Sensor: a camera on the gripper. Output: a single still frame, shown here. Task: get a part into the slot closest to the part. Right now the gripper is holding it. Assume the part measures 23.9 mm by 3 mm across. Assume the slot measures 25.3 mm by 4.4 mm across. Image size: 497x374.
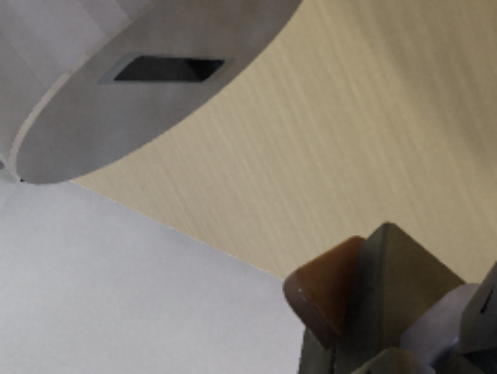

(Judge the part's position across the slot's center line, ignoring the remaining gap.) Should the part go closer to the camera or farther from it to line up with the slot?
Farther
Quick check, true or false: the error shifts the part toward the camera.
True
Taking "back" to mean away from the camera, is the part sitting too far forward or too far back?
too far forward
